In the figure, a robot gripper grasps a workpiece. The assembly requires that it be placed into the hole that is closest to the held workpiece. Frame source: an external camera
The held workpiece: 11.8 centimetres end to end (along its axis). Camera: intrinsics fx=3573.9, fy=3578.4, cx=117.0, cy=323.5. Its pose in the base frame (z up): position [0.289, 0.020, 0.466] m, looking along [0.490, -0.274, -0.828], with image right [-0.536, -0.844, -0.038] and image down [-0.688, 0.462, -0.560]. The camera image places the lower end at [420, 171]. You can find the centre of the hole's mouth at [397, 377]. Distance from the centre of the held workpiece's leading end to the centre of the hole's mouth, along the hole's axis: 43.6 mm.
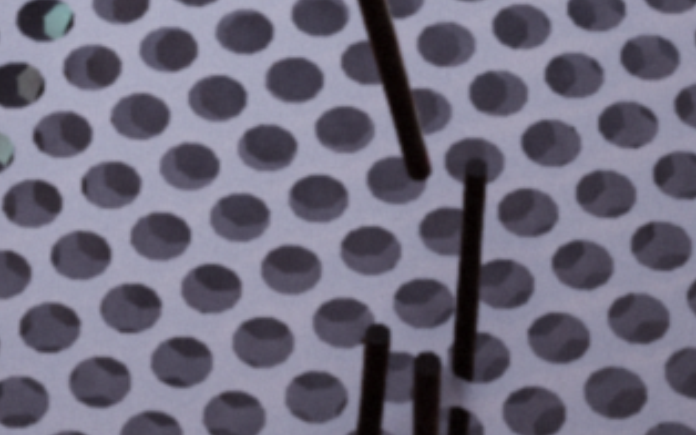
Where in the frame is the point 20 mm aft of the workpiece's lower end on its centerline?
[390, 79]
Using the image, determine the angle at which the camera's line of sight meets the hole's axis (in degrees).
33.3
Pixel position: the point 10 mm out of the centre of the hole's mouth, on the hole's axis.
[399, 333]
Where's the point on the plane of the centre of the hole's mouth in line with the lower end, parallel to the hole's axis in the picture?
[409, 374]
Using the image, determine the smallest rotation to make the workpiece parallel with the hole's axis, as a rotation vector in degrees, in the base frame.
[12, -2, 0]
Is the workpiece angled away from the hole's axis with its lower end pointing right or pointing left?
Right
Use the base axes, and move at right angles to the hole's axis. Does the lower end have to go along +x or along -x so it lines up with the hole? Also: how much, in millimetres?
0.5 mm +x
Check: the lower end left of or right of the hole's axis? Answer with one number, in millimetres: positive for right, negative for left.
1.5
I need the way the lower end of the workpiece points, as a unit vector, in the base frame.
[-0.04, -0.21, -0.98]
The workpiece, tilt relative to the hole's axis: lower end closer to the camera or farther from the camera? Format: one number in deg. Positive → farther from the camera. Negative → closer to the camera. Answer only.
5.4
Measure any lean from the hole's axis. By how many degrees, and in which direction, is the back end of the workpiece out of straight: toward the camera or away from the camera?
5.4°, toward the camera
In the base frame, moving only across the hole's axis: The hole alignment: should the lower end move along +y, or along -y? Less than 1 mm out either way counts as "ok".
+y
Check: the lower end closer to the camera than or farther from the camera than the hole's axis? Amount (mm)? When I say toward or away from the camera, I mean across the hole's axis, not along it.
0.5 mm farther
